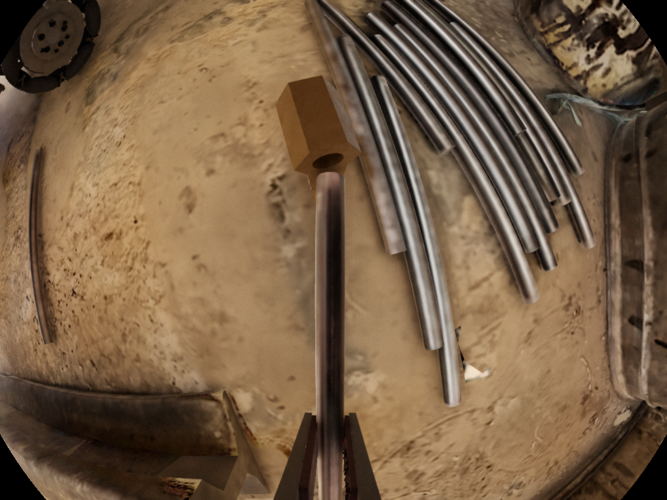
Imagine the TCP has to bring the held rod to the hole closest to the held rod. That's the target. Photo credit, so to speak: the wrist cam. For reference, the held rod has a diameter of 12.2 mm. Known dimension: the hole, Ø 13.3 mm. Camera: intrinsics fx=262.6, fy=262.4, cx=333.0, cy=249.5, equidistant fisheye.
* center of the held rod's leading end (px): (330, 176)
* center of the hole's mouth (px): (328, 161)
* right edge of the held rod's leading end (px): (344, 175)
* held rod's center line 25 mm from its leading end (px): (330, 233)
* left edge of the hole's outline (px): (312, 166)
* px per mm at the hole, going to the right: 2.5
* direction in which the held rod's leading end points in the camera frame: [0.00, -1.00, 0.09]
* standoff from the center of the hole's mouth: 3.4 mm
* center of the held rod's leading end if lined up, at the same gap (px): (330, 168)
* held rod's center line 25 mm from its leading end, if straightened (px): (347, 230)
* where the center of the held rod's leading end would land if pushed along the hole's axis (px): (328, 169)

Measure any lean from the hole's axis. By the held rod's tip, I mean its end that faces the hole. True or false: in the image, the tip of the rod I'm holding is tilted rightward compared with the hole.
True

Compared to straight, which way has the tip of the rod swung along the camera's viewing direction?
Away from the camera

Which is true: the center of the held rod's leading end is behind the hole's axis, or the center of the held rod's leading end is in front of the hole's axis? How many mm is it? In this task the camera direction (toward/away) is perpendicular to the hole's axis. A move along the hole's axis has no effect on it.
behind, 9.1 mm
